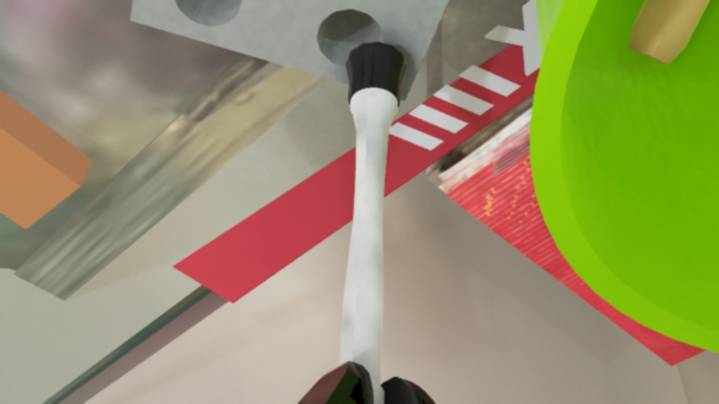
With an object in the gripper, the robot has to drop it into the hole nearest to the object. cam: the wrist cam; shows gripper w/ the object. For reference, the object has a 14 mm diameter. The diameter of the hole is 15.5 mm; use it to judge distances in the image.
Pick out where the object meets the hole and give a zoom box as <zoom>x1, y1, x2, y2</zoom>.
<zoom>240, 0, 530, 290</zoom>
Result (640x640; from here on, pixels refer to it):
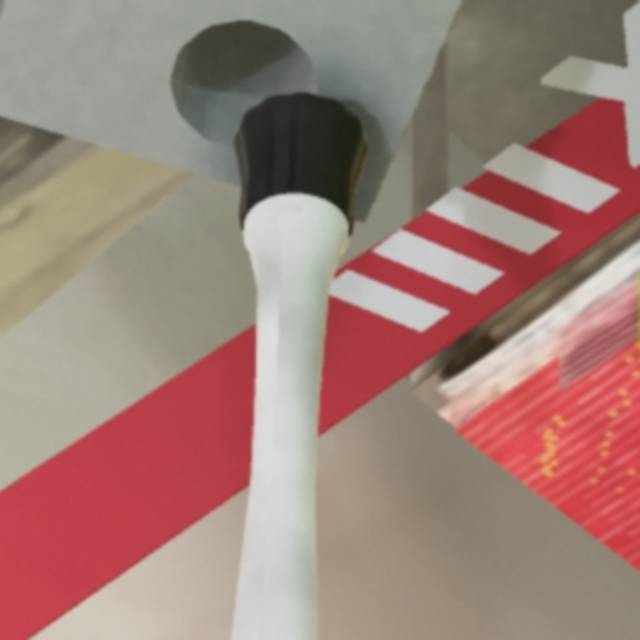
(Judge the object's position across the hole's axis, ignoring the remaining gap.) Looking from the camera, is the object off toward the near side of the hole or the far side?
Far side
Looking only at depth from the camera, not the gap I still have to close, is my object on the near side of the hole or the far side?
It's on the far side.
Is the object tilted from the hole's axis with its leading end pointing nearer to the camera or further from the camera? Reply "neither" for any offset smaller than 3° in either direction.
nearer
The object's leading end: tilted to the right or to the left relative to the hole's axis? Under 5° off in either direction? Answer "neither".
neither
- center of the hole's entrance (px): [243, 86]
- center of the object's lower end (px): [301, 135]
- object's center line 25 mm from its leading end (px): [291, 322]
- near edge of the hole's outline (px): [249, 20]
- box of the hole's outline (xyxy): [170, 20, 317, 149]
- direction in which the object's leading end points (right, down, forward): [0.05, -0.84, 0.55]
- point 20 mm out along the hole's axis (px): [231, 194]
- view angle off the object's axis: 47°
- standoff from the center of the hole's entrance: 3.0 mm
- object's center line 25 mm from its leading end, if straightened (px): [291, 278]
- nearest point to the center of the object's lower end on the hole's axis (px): [242, 101]
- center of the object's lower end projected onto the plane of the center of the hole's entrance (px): [302, 120]
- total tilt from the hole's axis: 14°
